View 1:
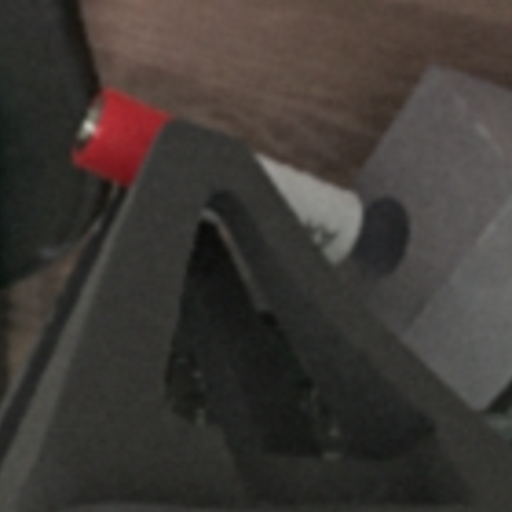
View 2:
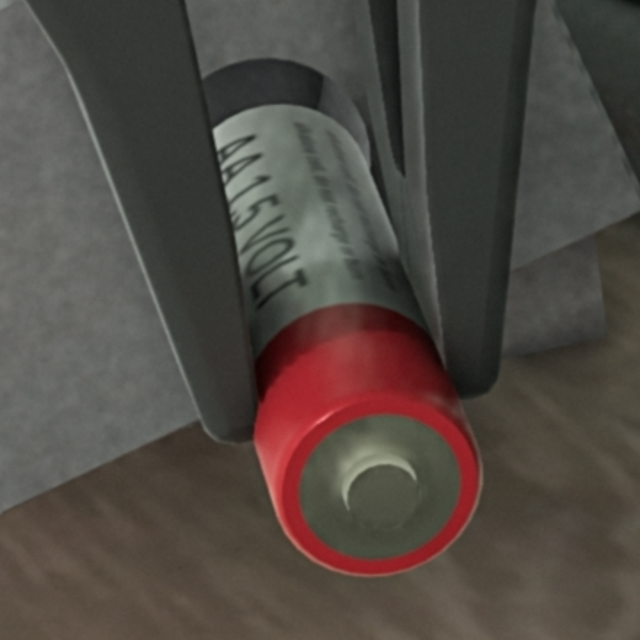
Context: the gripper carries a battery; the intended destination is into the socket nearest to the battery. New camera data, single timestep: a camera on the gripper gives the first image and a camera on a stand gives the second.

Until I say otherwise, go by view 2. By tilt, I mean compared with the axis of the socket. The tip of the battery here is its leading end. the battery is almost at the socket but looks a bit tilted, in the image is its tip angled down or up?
its tip is angled up.
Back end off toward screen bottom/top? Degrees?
Toward screen bottom, 11°
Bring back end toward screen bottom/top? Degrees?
Toward screen top, 11°
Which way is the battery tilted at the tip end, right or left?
Left
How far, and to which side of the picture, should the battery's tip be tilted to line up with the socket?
2° to the right
